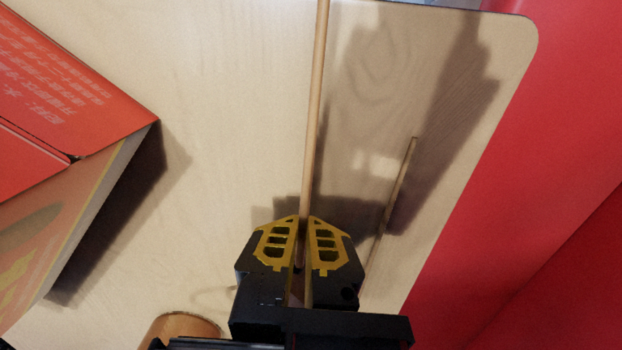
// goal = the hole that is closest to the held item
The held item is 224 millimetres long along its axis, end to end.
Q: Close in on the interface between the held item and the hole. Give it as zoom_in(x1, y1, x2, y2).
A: zoom_in(250, 240, 350, 340)
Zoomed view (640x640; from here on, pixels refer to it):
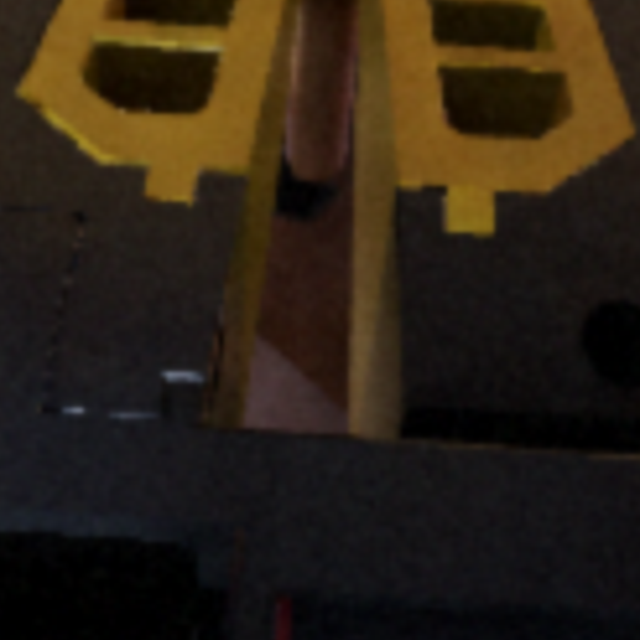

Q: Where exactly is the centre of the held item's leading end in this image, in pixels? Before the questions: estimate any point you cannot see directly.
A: (315, 157)

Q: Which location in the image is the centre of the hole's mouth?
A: (296, 185)

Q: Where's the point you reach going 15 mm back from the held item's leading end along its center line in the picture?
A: (322, 78)

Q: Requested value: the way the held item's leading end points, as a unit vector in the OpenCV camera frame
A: [-0.09, 0.85, 0.52]

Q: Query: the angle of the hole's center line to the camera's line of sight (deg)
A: 36

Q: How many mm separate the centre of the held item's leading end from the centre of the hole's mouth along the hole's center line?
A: 10.1 mm

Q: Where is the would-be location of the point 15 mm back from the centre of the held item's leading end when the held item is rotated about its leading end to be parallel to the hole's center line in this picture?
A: (324, 78)

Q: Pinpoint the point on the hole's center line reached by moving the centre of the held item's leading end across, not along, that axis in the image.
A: (301, 136)

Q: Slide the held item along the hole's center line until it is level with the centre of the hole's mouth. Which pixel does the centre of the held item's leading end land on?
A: (309, 207)

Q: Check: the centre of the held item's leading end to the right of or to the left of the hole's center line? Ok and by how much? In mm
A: 2.0 mm right

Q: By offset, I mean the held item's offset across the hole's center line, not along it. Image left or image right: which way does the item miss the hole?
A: Image right

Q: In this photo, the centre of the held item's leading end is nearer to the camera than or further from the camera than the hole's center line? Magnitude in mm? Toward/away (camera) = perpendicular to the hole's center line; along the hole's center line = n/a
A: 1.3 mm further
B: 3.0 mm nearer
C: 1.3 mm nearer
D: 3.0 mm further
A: B

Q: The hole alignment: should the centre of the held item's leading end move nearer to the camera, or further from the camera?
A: Further

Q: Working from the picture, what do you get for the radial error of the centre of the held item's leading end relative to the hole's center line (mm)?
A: 3.7
